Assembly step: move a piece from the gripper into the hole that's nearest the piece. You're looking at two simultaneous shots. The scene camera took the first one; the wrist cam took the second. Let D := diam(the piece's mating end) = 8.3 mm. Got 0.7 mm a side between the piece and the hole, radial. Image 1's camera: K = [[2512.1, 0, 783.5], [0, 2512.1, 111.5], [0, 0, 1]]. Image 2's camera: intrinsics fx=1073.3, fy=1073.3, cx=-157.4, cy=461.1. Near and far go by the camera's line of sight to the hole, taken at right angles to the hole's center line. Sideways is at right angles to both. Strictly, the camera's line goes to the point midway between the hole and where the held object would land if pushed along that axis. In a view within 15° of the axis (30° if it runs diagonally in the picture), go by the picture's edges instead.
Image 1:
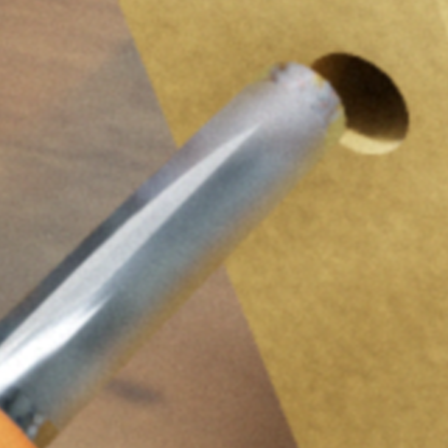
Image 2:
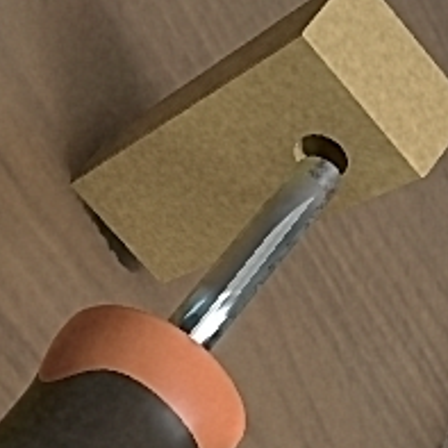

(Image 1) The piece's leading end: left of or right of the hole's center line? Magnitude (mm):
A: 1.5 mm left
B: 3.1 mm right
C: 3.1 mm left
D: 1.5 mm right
C

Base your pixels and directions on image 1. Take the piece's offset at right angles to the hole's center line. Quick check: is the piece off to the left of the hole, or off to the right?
It's off to the left.

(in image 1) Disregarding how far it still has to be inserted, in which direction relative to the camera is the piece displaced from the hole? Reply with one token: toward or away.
toward

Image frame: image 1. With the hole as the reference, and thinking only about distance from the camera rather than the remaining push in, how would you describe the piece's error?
Closer to the camera than the target

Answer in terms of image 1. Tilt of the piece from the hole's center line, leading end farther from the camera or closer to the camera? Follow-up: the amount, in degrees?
1° closer

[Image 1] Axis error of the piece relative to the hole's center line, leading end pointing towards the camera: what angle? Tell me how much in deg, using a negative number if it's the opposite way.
1
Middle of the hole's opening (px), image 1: (356, 104)
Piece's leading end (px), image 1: (301, 105)
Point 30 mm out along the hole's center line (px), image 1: (153, 313)
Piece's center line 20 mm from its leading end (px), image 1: (160, 246)
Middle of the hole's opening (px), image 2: (320, 157)
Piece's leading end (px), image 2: (318, 175)
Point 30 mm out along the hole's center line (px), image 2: (230, 271)
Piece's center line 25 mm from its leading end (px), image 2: (239, 273)
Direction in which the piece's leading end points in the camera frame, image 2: [0.64, -0.72, 0.27]
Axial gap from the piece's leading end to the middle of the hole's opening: 6.8 mm
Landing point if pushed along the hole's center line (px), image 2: (338, 150)
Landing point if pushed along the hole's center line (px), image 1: (343, 62)
